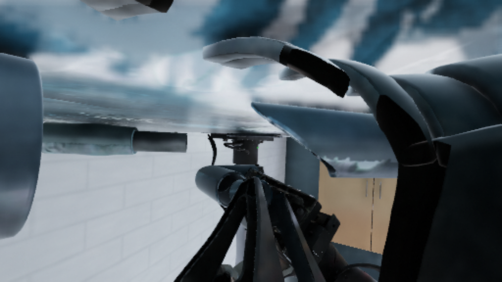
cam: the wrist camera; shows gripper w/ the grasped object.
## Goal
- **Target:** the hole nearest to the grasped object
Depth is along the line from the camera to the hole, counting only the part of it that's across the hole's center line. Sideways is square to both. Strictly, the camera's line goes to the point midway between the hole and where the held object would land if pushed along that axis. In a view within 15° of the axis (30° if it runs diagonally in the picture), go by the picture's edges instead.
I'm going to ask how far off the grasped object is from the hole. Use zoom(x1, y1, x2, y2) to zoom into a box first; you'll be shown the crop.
zoom(180, 130, 280, 230)
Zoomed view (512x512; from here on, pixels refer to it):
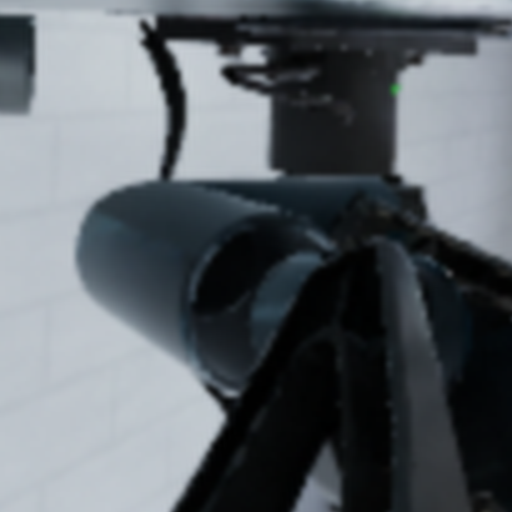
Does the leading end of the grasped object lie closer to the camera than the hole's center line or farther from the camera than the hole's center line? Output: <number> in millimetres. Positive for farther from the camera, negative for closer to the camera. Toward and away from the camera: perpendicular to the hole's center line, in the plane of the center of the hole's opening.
1.7
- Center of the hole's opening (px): (269, 305)
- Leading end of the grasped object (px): (304, 322)
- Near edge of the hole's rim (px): (202, 274)
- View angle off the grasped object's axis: 35.3 degrees
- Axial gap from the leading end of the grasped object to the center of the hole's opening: 8.4 mm
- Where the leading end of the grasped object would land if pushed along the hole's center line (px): (278, 309)
